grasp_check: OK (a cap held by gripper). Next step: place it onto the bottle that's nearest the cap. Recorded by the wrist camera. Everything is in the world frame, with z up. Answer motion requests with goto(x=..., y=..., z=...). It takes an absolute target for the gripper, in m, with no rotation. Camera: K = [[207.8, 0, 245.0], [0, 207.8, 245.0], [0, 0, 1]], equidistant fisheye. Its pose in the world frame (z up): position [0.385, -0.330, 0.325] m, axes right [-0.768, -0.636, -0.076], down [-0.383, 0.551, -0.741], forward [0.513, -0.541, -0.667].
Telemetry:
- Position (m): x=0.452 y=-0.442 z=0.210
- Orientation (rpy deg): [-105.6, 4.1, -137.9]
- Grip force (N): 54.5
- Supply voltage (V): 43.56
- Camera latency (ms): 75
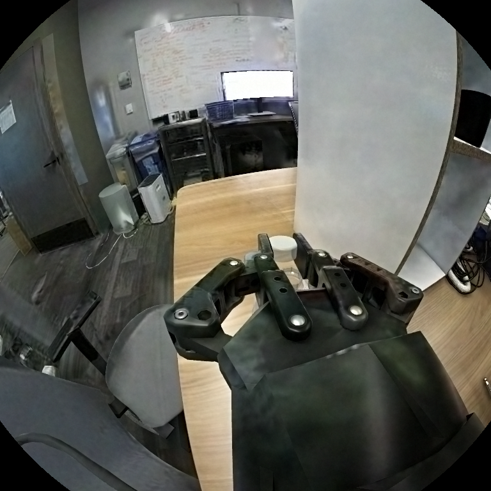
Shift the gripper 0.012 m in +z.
goto(x=0.452, y=-0.442, z=0.222)
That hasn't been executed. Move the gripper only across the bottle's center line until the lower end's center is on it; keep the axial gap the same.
goto(x=0.438, y=-0.434, z=0.210)
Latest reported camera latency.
75 ms
